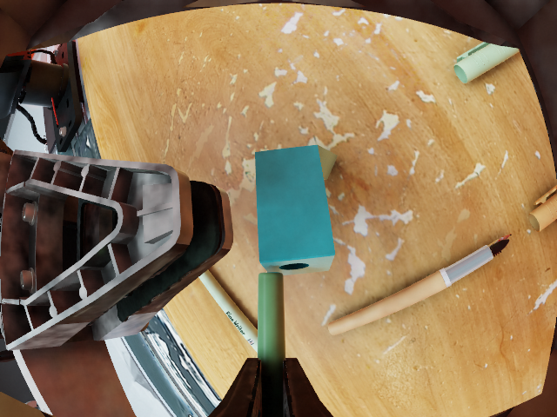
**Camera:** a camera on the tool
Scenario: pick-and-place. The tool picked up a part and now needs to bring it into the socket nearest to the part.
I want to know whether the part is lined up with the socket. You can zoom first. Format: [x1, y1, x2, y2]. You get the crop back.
[200, 240, 350, 390]
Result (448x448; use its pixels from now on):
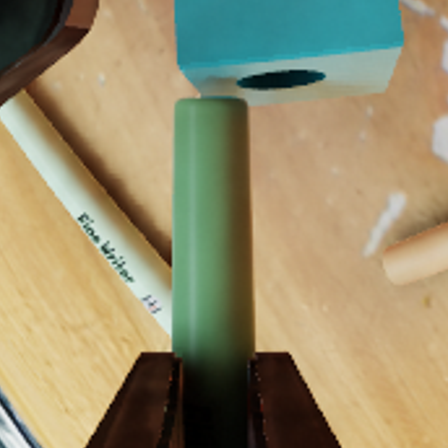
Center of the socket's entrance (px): (280, 80)
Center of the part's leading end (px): (211, 97)
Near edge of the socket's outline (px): (282, 70)
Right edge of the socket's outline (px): (325, 76)
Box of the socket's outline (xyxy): [235, 70, 325, 89]
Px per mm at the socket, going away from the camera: 1.6
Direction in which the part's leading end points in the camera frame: [-0.01, -0.96, 0.27]
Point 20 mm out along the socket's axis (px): (294, 235)
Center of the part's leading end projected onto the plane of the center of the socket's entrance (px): (210, 81)
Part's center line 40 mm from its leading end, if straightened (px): (233, 416)
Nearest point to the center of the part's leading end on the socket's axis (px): (282, 96)

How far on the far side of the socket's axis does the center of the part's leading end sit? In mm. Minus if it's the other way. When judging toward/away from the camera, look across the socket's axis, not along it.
-2.8

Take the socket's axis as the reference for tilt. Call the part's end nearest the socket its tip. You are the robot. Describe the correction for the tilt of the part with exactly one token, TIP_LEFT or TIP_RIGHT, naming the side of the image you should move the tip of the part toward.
TIP_LEFT

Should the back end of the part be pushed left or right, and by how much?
Right, 4°

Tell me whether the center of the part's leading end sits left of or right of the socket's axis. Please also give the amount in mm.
Left, 8.9 mm

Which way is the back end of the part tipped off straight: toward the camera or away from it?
The back end is tipped away from the camera.

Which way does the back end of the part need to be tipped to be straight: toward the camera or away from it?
The back end needs to be tipped toward the camera.
